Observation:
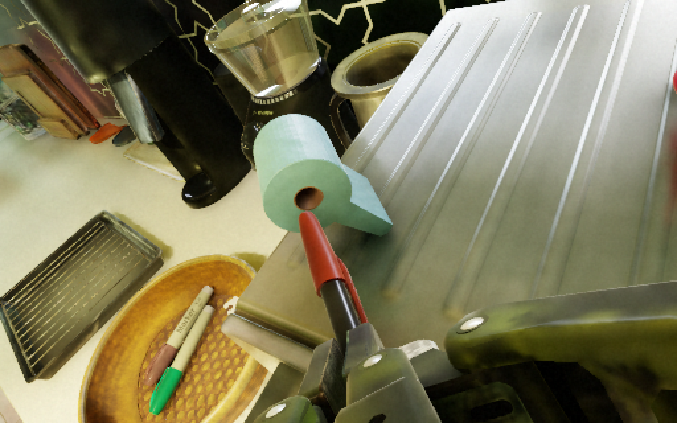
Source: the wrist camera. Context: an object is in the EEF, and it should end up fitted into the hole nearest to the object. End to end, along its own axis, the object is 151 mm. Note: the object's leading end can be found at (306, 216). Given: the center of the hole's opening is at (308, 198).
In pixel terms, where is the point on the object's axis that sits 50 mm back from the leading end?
(343, 320)
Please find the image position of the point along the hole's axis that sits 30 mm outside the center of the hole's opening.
(324, 245)
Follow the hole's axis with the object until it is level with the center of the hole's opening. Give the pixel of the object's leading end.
(300, 198)
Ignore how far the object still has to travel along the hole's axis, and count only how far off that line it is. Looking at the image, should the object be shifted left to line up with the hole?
No
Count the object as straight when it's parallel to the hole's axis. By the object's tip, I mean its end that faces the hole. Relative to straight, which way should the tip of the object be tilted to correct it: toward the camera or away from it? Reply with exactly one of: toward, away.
away
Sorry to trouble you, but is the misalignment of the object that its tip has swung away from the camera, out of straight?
No
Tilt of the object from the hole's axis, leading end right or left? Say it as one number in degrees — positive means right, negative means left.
-1.8
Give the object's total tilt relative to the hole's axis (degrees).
4.8°
